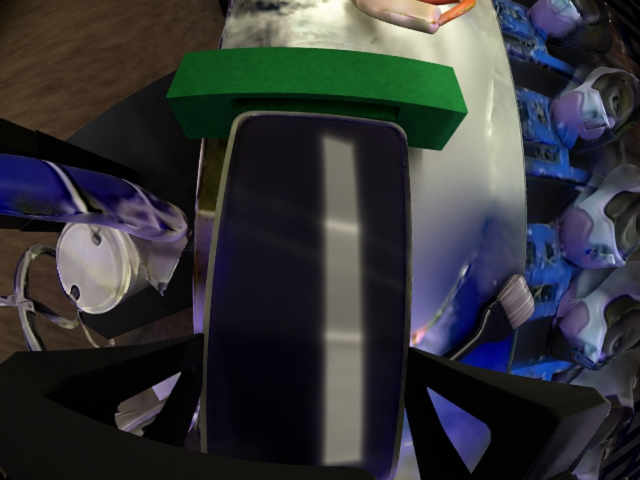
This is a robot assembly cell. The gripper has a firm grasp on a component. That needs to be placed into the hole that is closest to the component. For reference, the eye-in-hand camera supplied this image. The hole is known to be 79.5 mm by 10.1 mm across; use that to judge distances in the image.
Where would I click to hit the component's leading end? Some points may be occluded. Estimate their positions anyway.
(320, 118)
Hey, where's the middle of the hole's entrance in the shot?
(315, 106)
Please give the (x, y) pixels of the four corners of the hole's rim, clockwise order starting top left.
(229, 98), (401, 106), (396, 120), (233, 112)
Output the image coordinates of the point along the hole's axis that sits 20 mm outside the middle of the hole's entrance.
(313, 140)
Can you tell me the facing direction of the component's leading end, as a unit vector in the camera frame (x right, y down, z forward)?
[0.06, -0.97, 0.22]
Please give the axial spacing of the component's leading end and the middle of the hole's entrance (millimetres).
5.5 mm
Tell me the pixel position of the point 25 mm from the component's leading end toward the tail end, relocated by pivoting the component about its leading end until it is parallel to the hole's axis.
(319, 163)
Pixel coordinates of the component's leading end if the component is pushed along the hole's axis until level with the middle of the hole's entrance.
(321, 109)
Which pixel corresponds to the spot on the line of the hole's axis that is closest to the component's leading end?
(315, 114)
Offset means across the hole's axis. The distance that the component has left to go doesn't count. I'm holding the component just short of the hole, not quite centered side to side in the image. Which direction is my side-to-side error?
Rightward.
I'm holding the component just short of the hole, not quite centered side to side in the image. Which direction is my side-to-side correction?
Leftward.
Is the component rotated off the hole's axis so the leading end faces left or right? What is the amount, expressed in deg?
Right, 2 deg
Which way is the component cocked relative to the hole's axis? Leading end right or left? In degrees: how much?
Right, 2 deg
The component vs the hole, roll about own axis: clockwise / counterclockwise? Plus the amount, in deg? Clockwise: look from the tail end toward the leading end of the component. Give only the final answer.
0 deg
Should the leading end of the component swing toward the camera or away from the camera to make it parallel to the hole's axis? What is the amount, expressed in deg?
Away, 5 deg
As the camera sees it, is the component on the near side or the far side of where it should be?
the far side
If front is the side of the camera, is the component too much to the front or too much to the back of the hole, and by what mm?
Too much to the back, 2.2 mm.
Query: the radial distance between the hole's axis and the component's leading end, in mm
3.4 mm
